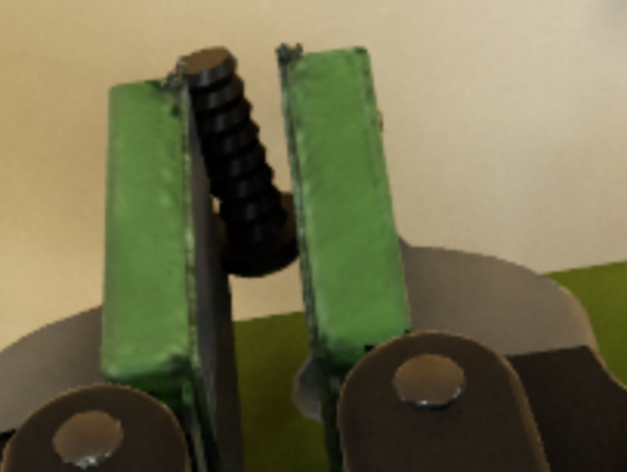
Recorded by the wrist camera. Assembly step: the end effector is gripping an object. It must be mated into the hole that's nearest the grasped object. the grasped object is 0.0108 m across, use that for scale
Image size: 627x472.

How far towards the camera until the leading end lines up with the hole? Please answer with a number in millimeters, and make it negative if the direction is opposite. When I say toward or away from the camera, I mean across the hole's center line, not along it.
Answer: 3.0
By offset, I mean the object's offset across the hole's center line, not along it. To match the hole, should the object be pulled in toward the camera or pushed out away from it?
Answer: Pulled in
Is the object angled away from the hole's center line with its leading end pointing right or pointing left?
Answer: Left
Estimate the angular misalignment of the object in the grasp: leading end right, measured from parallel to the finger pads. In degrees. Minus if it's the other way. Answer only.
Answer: 9
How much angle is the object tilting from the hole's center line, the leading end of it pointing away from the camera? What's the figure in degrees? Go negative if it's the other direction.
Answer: 0
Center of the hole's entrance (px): (364,368)
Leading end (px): (268,259)
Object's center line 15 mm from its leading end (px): (217,106)
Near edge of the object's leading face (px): (278,284)
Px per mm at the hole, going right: 11.4
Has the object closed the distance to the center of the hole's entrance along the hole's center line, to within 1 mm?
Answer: No
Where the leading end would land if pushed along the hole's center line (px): (315,370)
